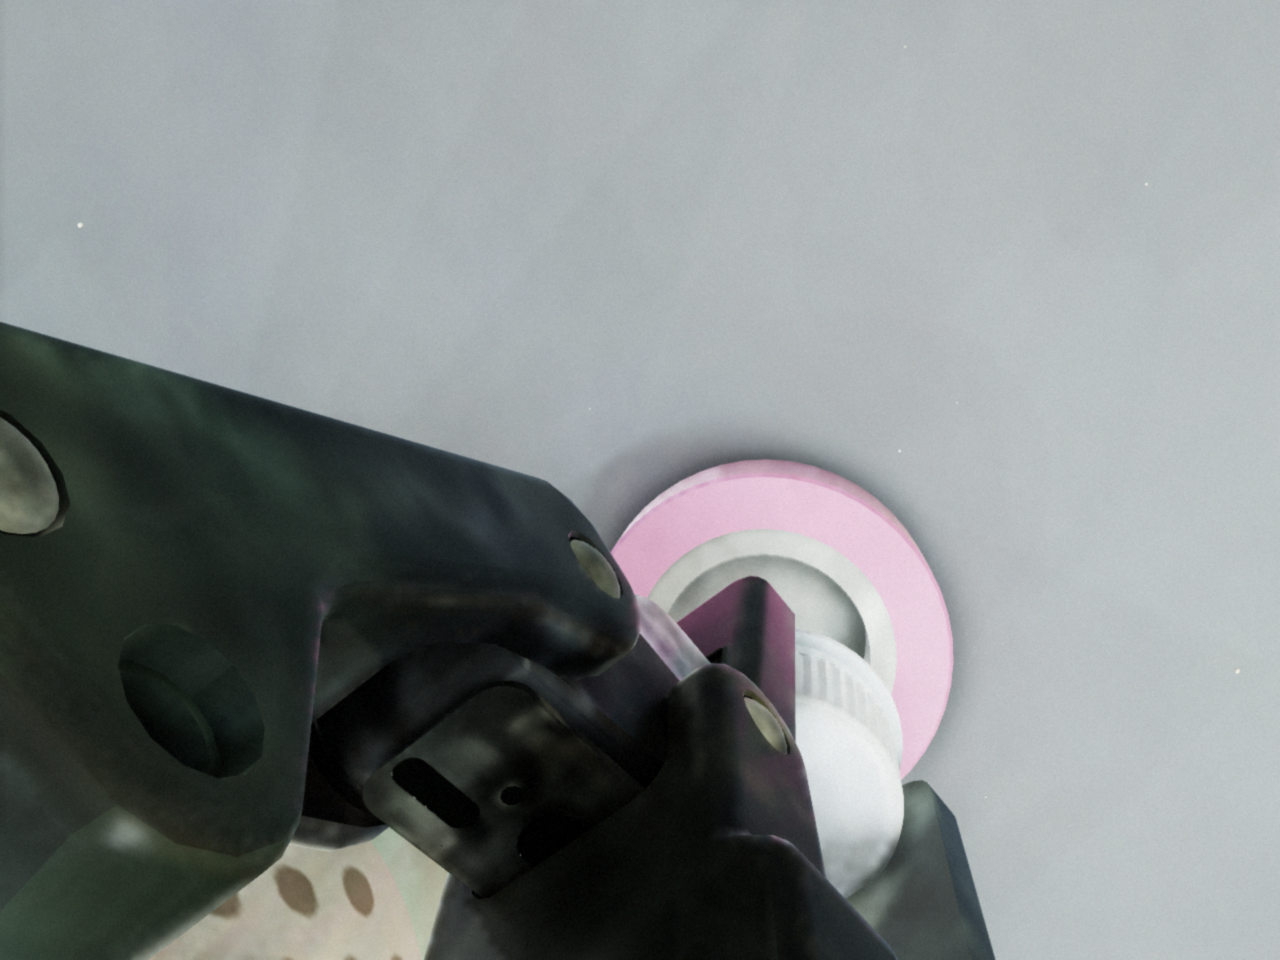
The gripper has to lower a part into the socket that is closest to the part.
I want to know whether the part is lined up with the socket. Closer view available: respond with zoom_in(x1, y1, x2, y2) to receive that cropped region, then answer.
zoom_in(530, 360, 1100, 930)
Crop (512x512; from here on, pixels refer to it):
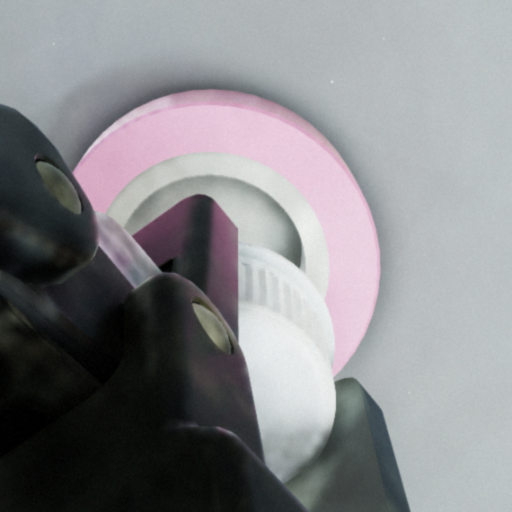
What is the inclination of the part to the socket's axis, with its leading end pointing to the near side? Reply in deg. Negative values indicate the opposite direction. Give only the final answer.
+7
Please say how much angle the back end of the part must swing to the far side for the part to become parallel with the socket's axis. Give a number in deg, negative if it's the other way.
-7
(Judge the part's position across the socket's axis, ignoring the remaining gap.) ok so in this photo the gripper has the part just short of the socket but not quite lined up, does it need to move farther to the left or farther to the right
farther to the left
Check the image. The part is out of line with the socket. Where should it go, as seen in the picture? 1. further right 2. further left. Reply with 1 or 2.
2
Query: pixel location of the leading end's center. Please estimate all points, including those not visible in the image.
(223, 339)
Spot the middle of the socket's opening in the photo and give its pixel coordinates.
(209, 267)
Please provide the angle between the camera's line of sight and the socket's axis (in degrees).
16°
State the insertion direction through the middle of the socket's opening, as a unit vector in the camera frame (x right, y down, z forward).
[0.11, -0.14, 0.98]
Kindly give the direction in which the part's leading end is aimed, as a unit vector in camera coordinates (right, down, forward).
[0.11, -0.26, 0.96]
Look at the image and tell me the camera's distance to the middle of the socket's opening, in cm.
17.8 cm
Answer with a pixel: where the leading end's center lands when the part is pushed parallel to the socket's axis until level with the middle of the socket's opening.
(223, 268)
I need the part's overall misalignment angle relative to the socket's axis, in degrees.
7°
